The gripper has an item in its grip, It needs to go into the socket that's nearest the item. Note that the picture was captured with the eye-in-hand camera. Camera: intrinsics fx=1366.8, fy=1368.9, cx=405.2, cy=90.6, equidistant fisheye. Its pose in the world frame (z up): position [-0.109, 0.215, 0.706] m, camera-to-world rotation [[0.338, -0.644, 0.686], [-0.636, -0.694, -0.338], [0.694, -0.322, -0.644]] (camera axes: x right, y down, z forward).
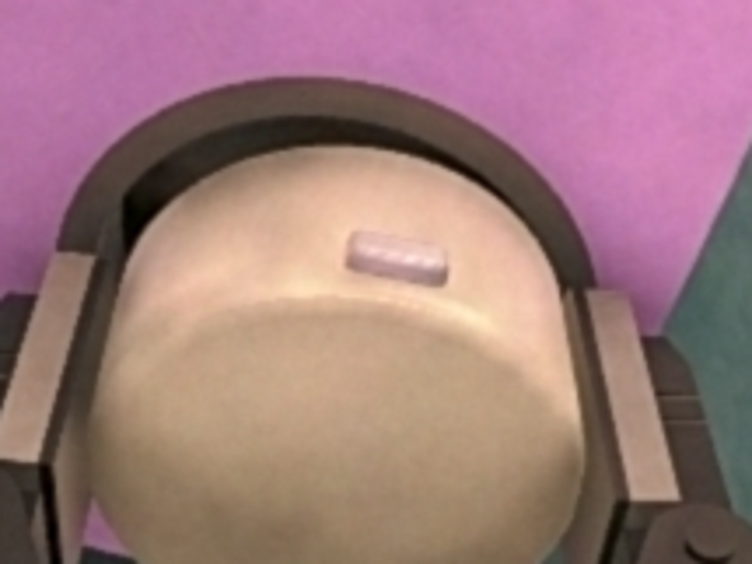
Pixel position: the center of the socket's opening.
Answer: (321, 320)
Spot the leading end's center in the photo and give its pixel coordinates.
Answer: (339, 332)
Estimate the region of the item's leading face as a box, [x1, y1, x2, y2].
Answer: [118, 144, 560, 485]
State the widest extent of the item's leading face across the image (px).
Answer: 443 px
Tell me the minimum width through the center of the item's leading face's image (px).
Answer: 340 px
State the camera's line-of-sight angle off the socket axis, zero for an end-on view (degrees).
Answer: 39°
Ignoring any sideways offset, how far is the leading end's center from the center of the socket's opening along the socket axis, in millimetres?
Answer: 3 mm
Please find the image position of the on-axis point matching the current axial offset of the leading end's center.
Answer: (318, 337)
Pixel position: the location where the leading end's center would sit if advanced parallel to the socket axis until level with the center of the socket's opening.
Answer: (341, 315)
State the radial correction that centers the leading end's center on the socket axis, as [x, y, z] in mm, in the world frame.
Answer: [-0.9, 0.9, -2.4]
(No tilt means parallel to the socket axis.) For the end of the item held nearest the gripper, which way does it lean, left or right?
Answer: right
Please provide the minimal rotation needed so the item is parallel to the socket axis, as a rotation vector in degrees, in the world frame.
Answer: [-1, -2, -3]
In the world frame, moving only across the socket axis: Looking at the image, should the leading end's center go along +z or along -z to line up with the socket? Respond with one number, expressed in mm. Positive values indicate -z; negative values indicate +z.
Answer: 2
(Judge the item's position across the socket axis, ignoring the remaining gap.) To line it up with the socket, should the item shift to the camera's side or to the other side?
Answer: the other side
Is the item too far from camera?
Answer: No
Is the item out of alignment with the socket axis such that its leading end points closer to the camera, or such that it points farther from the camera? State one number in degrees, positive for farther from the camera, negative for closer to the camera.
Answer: -1
